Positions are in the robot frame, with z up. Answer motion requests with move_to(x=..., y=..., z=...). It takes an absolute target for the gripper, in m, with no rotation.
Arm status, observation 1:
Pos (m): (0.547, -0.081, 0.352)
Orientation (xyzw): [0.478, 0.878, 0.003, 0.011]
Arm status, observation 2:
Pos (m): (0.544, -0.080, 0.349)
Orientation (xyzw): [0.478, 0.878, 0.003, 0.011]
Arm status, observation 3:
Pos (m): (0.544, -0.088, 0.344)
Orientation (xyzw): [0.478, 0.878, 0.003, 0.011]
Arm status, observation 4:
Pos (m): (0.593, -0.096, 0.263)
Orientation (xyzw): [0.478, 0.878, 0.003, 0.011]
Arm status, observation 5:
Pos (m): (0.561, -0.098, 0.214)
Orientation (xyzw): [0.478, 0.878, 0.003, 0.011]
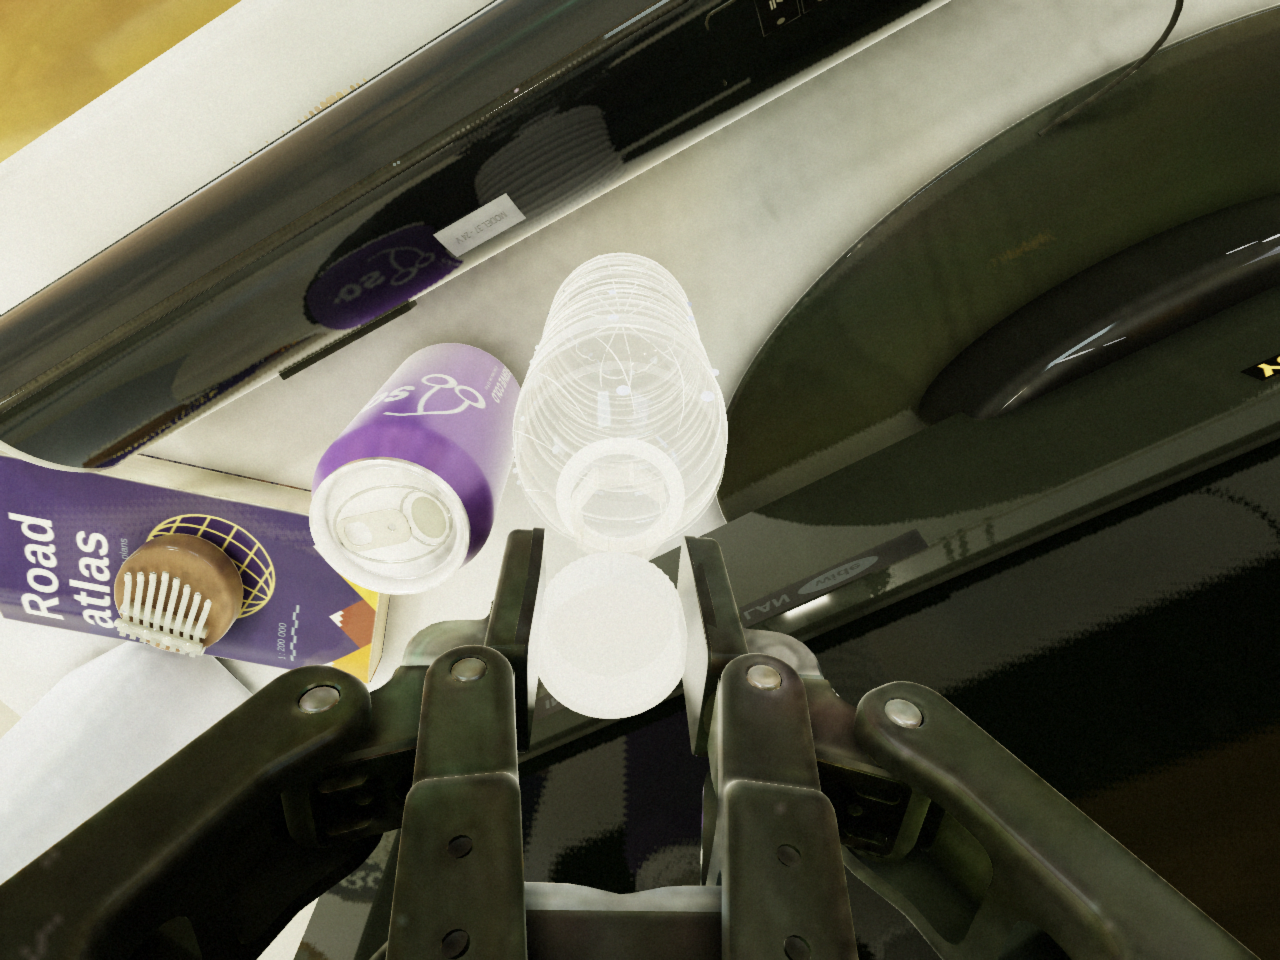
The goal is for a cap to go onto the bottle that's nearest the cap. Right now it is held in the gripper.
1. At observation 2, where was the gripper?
(0.544, -0.080, 0.349)
